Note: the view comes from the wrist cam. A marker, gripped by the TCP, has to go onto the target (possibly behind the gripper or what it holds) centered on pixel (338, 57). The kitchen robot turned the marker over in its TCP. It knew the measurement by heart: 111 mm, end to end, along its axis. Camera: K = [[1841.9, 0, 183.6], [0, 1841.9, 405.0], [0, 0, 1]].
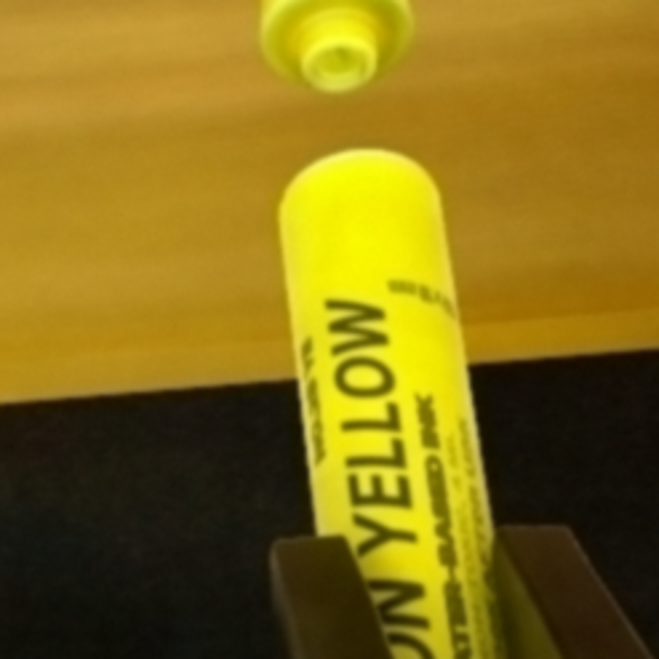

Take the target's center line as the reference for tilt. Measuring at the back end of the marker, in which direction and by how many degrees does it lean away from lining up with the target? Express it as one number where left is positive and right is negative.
-1.7°

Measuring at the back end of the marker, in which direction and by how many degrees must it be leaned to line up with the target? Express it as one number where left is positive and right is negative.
+1.7°

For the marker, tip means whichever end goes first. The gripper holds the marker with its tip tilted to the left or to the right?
The tip is tilted to the left.

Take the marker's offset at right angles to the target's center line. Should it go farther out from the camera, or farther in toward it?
Farther in toward the camera, 1.6 mm.

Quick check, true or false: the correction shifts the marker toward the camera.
True
